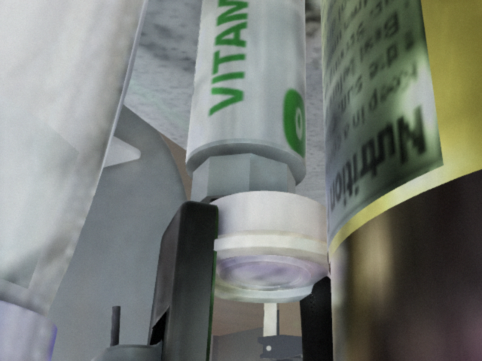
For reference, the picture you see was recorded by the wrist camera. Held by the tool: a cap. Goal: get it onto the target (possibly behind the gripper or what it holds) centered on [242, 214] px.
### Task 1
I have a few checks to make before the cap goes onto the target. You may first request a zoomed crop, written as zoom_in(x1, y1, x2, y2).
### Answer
zoom_in(120, 80, 390, 350)
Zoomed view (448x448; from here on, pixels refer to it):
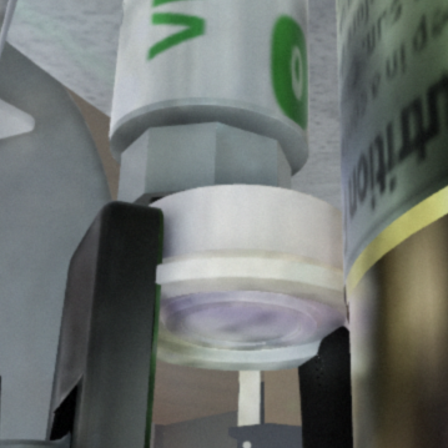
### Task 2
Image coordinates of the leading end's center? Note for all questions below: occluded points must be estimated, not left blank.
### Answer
(241, 234)
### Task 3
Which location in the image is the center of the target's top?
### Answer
(204, 223)
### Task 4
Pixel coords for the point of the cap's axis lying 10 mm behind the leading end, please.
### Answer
(241, 307)
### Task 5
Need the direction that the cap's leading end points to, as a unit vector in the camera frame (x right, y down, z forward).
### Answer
[0.02, -0.87, 0.50]
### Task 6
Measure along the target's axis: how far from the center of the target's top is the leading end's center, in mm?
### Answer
2.9 mm
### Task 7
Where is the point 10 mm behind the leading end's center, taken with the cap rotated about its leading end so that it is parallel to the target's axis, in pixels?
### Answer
(239, 309)
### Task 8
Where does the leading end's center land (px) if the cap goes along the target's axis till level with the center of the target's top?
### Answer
(241, 213)
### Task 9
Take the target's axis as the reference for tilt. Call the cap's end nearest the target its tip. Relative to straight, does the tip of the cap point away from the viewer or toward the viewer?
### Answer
away
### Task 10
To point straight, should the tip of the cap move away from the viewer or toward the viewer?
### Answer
toward
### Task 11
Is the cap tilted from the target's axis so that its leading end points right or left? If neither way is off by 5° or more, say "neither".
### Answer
neither
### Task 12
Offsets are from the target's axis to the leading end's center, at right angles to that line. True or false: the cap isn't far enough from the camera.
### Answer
True
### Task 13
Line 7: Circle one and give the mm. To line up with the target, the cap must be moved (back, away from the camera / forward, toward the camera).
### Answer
Back, away from the camera, 3.8 mm
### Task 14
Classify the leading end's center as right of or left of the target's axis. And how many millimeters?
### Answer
Right, 4.9 mm
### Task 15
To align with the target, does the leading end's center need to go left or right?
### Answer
Left
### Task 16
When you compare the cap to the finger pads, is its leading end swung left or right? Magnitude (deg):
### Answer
0°
